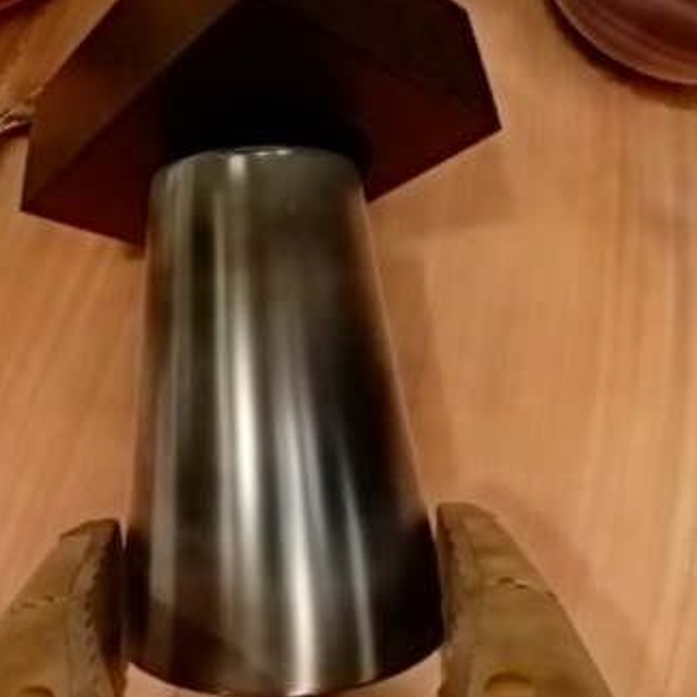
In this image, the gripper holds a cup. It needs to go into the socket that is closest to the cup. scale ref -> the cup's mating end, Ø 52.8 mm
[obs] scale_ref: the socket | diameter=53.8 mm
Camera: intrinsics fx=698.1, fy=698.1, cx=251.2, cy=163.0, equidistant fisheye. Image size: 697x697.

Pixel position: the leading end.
(254, 172)
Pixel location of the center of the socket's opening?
(266, 167)
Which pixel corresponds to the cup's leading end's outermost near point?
(251, 141)
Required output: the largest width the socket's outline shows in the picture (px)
215 px
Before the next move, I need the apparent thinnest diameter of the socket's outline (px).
111 px
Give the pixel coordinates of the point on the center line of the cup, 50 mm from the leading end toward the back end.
(266, 390)
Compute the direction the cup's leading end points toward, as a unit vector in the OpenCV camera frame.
[-0.05, -0.96, 0.27]
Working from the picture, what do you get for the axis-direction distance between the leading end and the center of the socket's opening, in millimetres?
7.1 mm
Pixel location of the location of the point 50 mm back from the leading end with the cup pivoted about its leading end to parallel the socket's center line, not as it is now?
(266, 385)
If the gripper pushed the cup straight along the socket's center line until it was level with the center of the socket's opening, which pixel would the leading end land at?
(253, 146)
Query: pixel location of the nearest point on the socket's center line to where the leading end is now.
(267, 192)
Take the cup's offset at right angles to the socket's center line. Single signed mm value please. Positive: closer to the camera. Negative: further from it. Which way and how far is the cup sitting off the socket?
10.0
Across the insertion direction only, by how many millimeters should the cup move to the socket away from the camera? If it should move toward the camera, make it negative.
+10.0 mm
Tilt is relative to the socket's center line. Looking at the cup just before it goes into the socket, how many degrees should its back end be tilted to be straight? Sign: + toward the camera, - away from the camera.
+15°
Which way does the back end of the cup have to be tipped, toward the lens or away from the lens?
Toward the lens
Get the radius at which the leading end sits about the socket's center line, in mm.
10.4 mm
